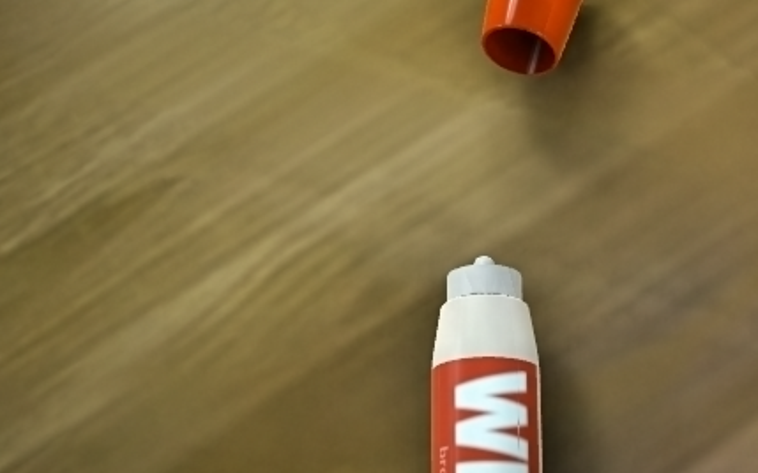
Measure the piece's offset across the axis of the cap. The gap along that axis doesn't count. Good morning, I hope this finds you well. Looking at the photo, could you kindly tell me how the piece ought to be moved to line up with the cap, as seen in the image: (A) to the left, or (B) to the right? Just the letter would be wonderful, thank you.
A
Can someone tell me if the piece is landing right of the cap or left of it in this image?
It's landing right of it.
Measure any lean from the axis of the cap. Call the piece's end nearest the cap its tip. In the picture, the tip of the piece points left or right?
left
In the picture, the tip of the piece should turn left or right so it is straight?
right
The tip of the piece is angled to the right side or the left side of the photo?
It is angled to the left side.
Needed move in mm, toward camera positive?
2.7 mm
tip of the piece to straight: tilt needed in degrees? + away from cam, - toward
+3.5°
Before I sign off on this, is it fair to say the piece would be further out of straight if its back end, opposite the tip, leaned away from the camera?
Yes
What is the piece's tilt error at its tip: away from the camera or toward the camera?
The tip is off by 3.5° toward the camera.
